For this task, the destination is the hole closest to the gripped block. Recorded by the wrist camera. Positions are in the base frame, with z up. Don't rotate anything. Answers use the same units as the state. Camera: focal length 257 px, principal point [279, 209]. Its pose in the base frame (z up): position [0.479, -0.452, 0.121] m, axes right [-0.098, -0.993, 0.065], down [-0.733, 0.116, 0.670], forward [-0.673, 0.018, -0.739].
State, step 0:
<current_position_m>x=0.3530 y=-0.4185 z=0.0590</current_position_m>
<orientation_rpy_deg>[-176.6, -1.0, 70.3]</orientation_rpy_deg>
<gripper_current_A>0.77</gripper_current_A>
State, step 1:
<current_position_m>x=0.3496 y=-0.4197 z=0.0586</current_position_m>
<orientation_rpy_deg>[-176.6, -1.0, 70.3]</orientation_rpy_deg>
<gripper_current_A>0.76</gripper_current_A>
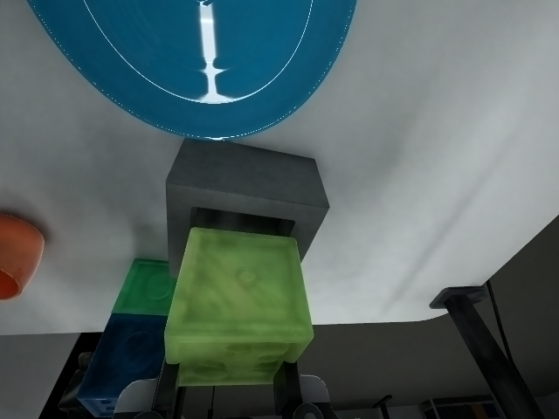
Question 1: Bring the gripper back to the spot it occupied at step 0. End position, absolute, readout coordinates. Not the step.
x=0.3530 y=-0.4185 z=0.0590

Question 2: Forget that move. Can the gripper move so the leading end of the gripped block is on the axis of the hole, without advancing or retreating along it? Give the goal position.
x=0.3527 y=-0.4195 z=0.0586
